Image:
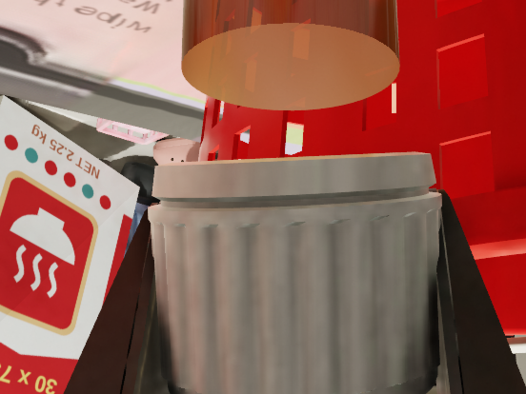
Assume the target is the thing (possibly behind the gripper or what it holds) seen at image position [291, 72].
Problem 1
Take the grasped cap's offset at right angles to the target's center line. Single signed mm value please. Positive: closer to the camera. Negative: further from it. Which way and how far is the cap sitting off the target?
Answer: -4
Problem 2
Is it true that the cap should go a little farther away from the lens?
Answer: No
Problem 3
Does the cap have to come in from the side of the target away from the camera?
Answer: Yes
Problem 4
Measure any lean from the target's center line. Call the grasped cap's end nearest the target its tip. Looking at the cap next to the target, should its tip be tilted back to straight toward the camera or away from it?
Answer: Its tip should be tilted back away from the camera.
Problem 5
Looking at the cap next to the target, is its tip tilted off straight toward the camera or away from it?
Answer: Its tip is tilted off toward the camera.
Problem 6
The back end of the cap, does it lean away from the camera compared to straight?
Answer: Yes
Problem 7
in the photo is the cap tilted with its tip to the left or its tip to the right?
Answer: left
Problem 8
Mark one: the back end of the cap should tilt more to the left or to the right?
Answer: left
